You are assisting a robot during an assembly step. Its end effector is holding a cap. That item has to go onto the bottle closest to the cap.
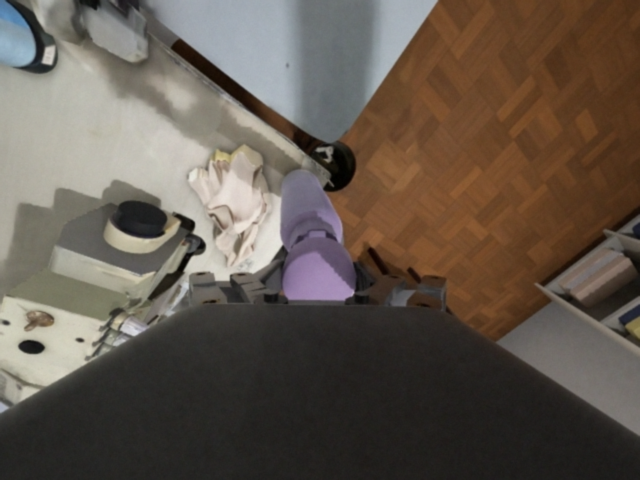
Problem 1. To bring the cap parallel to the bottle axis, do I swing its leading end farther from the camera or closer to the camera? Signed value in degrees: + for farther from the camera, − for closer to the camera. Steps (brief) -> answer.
Leading end at x=318, y=267
20 mm back along its center line: x=318, y=280
If it were straight, that would be at x=322, y=282
The difference has a component of 2.9 px closer to the camera
At about 1.05 px/mm, that's 2.9 / 1.05 = 2.8 mm
Its tail end leans asin(2.8 / 20) = 8° that way, so its leading end points farther from the camera
So: -8
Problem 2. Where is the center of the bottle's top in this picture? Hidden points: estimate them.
x=316, y=252
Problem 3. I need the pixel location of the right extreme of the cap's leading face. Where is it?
x=351, y=261
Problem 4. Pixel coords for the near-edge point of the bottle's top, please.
x=311, y=229
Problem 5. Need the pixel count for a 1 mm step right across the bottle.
1.1
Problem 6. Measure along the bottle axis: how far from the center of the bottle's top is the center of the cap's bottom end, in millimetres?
28.0 mm
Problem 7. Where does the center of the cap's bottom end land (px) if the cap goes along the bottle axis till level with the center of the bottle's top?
x=314, y=250
